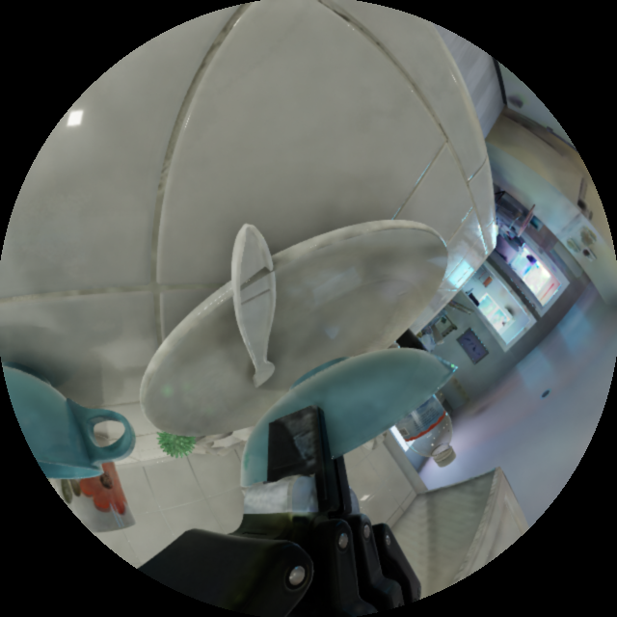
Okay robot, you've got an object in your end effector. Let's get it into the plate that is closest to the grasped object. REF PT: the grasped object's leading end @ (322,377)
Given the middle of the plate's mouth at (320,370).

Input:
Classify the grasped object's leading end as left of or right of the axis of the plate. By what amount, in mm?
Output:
left, 1.6 mm
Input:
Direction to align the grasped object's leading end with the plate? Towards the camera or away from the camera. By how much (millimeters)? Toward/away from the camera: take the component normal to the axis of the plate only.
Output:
Hard to tell from this view: probably between 10.0 mm towards and 2.0 mm away. A closer look or another angle would help.
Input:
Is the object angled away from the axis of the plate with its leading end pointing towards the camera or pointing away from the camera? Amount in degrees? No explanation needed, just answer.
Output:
away, 4°
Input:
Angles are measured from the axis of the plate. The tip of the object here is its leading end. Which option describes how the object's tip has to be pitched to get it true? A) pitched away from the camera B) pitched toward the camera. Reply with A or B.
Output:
B
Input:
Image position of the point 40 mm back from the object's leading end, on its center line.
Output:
(351,428)
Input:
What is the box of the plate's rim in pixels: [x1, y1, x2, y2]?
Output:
[149, 231, 444, 432]
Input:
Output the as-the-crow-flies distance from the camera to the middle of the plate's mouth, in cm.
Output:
14.7 cm
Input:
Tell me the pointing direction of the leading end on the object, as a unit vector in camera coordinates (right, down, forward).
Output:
[-0.44, -0.71, 0.55]
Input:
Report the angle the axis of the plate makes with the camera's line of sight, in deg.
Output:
77°
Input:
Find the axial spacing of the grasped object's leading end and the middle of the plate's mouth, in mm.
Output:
4.2 mm
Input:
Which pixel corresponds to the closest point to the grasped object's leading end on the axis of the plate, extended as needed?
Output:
(323,375)
